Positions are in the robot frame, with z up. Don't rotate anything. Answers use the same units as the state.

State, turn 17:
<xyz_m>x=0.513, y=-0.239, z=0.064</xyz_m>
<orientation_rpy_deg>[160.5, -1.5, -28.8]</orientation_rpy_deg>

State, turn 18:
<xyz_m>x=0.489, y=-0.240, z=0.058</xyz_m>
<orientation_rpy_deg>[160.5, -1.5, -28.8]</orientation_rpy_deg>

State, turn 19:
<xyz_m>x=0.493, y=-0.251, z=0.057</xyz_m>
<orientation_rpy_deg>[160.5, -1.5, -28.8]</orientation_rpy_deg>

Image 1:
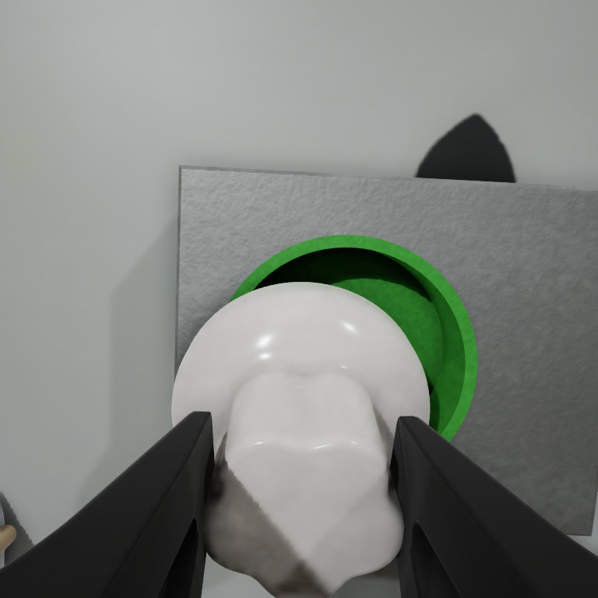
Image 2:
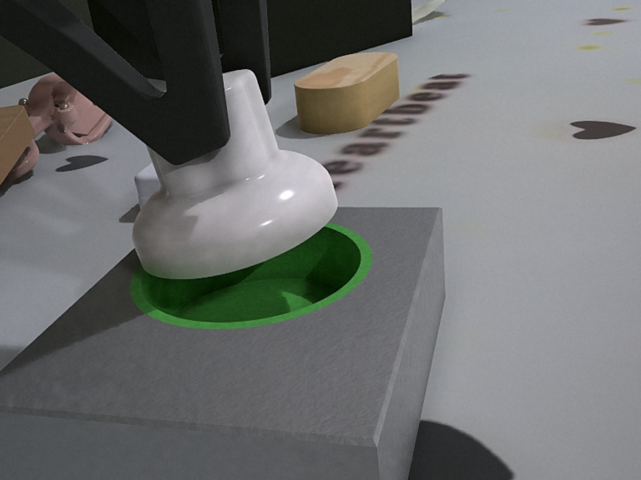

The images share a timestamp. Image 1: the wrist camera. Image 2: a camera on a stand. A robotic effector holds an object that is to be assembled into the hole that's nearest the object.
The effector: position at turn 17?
x=0.513, y=-0.239, z=0.064
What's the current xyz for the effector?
x=0.493, y=-0.251, z=0.057
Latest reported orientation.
[160.5, -1.5, -28.8]
